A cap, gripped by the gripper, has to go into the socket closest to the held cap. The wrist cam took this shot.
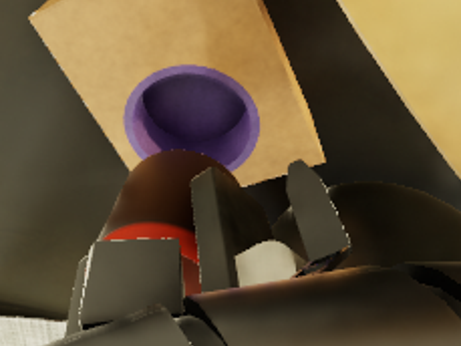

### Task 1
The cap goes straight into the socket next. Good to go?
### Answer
No. Tilt the cap's tail end 5° to the right and 10° further from the camera, pivoting on its leading end. Move the cap 0.73 cm nearer to the camera. Then push it straight in.

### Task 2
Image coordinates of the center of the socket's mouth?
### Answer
(190, 127)

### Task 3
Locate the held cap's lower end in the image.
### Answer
(183, 206)

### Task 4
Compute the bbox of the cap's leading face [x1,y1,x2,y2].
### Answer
[123, 149, 247, 258]

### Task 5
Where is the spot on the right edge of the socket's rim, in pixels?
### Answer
(250, 135)

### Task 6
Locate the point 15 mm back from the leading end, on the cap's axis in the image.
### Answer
(175, 235)

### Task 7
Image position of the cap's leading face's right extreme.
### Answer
(247, 218)

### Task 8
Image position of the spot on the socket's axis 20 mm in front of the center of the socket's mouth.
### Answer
(185, 160)

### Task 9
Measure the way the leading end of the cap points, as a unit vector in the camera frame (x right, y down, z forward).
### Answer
[0.21, -0.33, 0.92]

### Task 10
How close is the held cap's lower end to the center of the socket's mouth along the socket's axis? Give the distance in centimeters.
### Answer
3.34 cm

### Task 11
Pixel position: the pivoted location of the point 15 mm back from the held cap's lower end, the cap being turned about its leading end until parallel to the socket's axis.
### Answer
(179, 243)

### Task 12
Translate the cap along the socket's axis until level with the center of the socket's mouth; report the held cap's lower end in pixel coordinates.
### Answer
(190, 144)

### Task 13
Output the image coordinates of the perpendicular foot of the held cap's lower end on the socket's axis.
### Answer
(182, 187)
